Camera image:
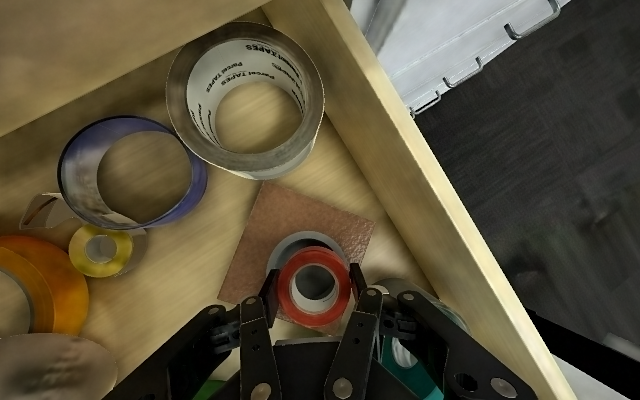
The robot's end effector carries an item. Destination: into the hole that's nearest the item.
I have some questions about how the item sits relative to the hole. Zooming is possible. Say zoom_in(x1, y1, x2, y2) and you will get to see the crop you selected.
zoom_in(250, 210, 390, 350)
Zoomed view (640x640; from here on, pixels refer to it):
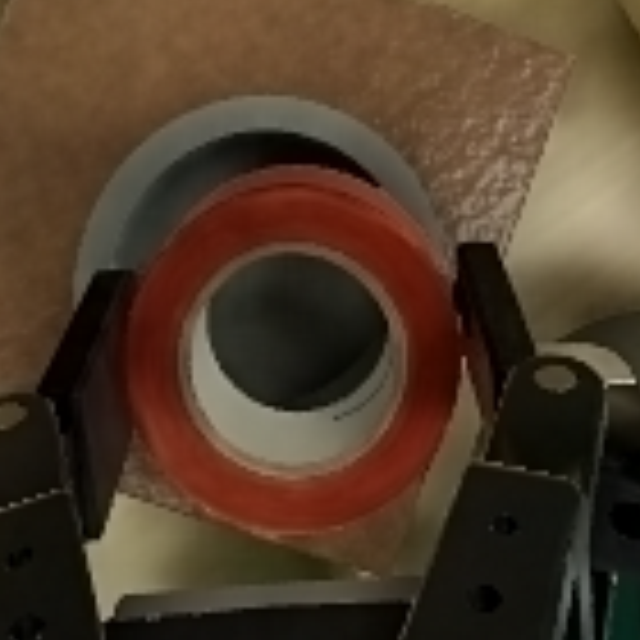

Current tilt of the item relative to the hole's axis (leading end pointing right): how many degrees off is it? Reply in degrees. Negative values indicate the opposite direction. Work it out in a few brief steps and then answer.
Leading end at (297, 317)
10 mm back along its center line: (294, 337)
If it were straight, that would be at (302, 339)
The difference has a component of 7.3 px left
At about 6.07 px/mm, that's 7.3 / 6.07 = 1.2 mm
Its tail end leans asin(1.2 / 10) = 7° that way, so its leading end points right
=> 7

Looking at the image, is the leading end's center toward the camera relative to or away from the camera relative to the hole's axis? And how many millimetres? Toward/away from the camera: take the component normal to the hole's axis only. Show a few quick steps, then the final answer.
Leading end at (297, 317), hole at (262, 281)
Gap along the axis ≈ 4.5 mm
Pushed straight in, it lands at (295, 308)
Its miss has a component of 33.7 px away from the camera
Scale that way ≈ 5.53 px/mm
Offset = 33.7 / 5.53 = 6.1 mm
=> Away, 6.1 mm

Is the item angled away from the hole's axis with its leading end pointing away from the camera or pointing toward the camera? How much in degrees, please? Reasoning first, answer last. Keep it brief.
Leading end at (297, 317)
10 mm back along its center line: (294, 337)
If it were straight, that would be at (302, 339)
The difference has a component of 3.4 px toward the camera
At about 6.03 px/mm, that's 3.4 / 6.03 = 0.6 mm
Its tail end leans asin(0.6 / 10) = 3° that way, so its leading end points away from the camera
=> Away, 3 degrees

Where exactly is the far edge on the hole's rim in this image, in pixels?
(293, 430)

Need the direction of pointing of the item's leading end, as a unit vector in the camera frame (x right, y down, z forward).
[0.02, 0.05, 1.00]

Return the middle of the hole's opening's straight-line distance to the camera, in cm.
18.0 cm

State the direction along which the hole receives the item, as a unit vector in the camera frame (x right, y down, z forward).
[-0.11, 0.02, 0.99]
